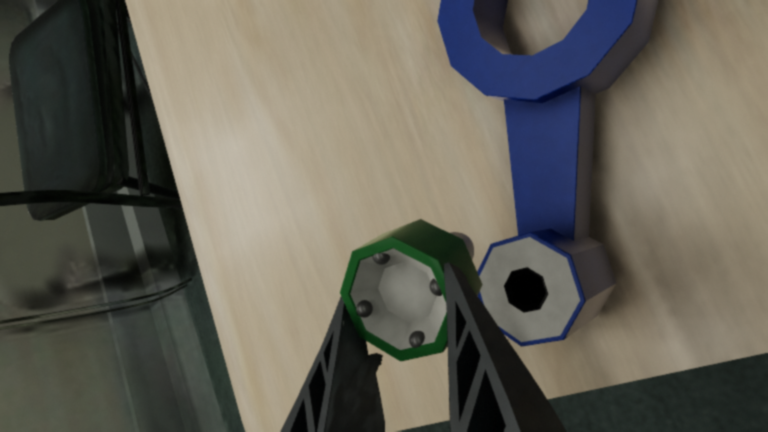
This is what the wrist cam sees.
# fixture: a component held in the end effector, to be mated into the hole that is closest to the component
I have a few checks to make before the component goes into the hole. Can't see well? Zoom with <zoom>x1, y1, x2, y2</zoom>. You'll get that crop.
<zoom>340, 162, 610, 432</zoom>
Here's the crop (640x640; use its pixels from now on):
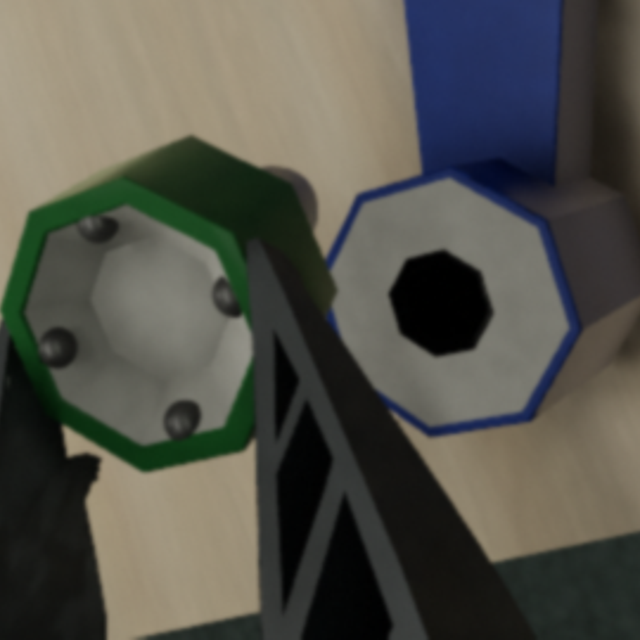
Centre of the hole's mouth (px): (439,303)
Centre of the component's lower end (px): (283,201)
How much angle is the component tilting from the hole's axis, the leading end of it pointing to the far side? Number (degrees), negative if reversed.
4
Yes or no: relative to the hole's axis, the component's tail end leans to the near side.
Yes
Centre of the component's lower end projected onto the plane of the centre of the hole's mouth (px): (353,189)
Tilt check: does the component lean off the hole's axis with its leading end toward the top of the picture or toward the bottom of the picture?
Up
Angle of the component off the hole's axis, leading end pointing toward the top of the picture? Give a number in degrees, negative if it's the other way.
14
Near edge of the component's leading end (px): (318,190)
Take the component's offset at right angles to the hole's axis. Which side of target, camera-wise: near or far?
Far.
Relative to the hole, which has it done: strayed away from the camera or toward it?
away
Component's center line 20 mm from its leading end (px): (226,250)
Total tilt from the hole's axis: 14 degrees
